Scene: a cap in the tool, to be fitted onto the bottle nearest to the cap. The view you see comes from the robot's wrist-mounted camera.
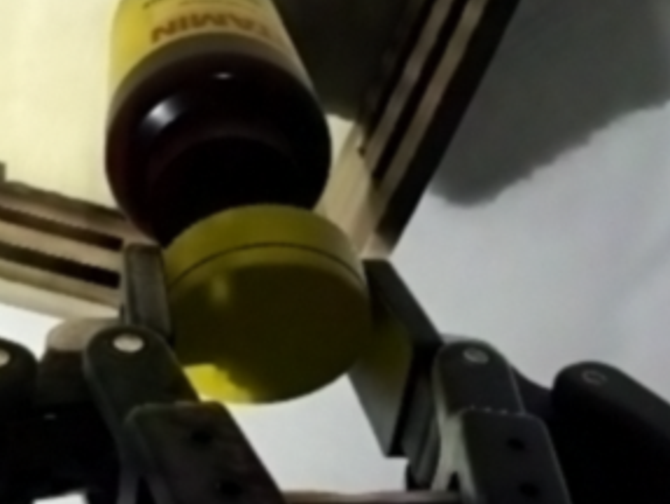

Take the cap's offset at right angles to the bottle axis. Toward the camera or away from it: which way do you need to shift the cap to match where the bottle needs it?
Toward
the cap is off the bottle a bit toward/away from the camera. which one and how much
away, 7.8 mm
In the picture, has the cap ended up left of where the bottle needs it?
No
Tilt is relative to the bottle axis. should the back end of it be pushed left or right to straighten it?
right
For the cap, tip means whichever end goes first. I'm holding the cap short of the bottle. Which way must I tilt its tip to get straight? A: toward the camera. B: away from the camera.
B
